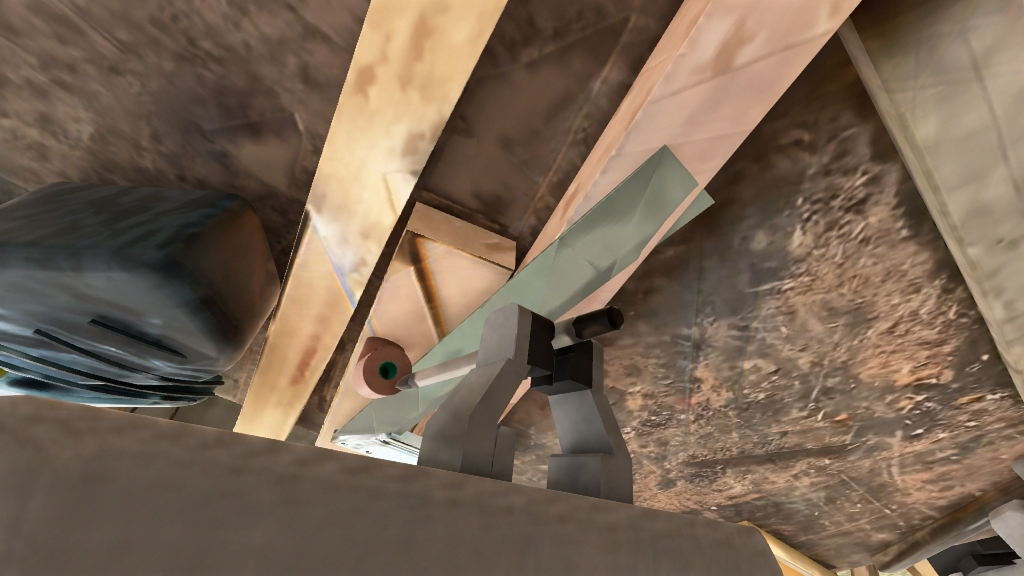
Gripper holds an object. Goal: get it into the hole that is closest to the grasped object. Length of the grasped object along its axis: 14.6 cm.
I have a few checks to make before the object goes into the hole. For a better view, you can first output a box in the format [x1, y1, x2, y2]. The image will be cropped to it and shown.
[370, 320, 470, 420]
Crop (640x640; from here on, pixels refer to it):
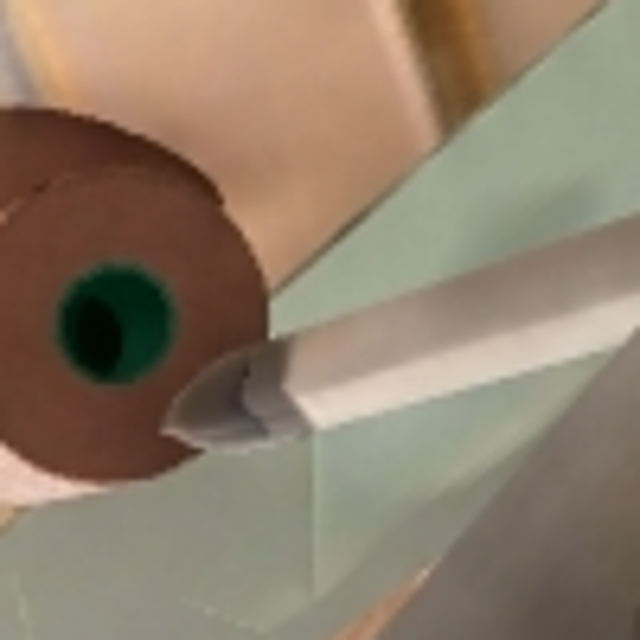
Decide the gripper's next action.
Tilt the object's back end 8° left and 3° down in the image, pivoting on its leading end. Shift the object 4 mm left and 8 mm up in the image. Then guide it straight in.
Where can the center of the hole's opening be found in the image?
x=116, y=323
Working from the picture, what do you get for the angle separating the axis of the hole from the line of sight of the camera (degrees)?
14°
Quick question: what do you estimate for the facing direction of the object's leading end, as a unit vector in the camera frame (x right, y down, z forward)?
[-0.62, 0.31, 0.72]
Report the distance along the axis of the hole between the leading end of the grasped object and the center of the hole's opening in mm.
Unclear when looking along the axis: probably 0 to 9 mm. A look from the side would settle it.
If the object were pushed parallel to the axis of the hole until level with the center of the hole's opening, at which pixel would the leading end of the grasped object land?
x=154, y=428
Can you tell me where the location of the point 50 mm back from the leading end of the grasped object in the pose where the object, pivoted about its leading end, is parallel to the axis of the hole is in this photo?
x=346, y=375
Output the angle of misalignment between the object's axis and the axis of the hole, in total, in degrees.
9°
